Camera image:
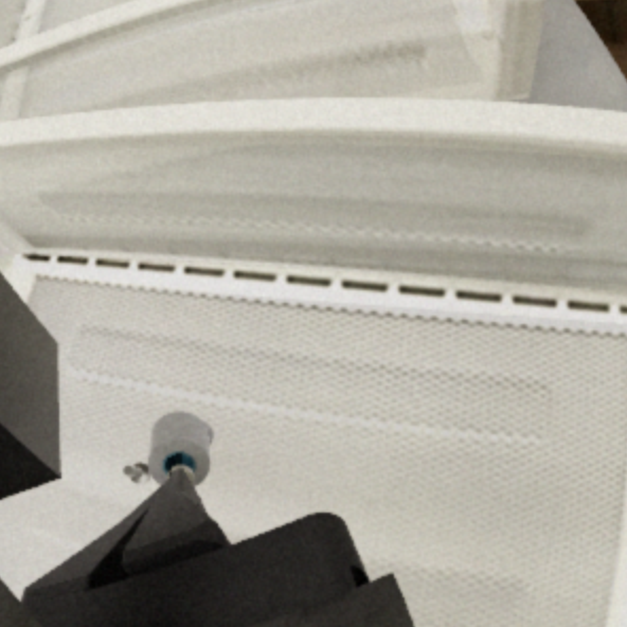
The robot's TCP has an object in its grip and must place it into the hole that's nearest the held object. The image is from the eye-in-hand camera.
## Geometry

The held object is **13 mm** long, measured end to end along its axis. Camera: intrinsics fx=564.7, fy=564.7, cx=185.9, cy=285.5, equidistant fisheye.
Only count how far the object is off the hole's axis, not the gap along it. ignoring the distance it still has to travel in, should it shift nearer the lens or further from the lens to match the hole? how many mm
further from the lens, 2.7 mm
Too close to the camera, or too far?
Too close.
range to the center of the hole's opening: 20.8 cm
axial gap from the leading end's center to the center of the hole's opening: 10.4 mm
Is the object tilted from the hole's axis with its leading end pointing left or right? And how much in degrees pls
Can't tell exactly from this view: somewhere between 31° left and 7° right. I'd look again from closer, or from another side.
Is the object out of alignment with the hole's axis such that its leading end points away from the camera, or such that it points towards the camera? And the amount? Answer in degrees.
Hard to tell from this view: probably between 9° towards and 28° away. A closer look or another angle would help.
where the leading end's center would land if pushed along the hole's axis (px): (181, 459)
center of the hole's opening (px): (179, 465)
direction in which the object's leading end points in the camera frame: [0.00, -0.25, 0.97]
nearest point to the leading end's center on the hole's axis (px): (178, 482)
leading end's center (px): (181, 475)
